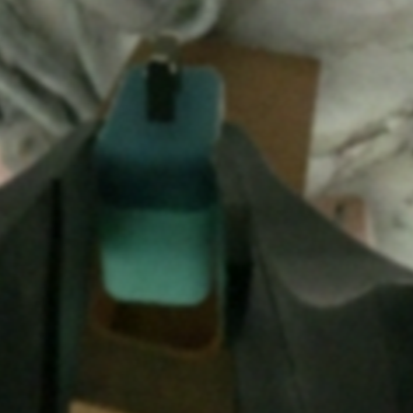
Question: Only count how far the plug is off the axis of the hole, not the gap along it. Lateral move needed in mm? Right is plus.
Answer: 2.2 mm
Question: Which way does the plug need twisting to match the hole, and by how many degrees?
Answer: Clockwise, 9°
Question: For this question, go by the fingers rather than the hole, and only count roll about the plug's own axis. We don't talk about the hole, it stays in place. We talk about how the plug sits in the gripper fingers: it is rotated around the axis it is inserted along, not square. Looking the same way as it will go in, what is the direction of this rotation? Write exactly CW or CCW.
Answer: CW
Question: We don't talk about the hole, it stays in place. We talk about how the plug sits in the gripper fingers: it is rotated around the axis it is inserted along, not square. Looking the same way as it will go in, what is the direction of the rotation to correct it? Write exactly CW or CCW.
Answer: CCW
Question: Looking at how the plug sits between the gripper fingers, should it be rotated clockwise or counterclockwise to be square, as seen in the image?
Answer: Counterclockwise
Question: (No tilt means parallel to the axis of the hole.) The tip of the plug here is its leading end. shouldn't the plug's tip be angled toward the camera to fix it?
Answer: no
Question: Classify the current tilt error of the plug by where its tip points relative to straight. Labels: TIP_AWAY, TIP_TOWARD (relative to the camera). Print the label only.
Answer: TIP_TOWARD
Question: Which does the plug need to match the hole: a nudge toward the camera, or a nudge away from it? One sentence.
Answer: It needs a nudge toward the camera.
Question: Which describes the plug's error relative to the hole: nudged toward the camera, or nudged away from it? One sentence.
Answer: It's nudged away from the camera.
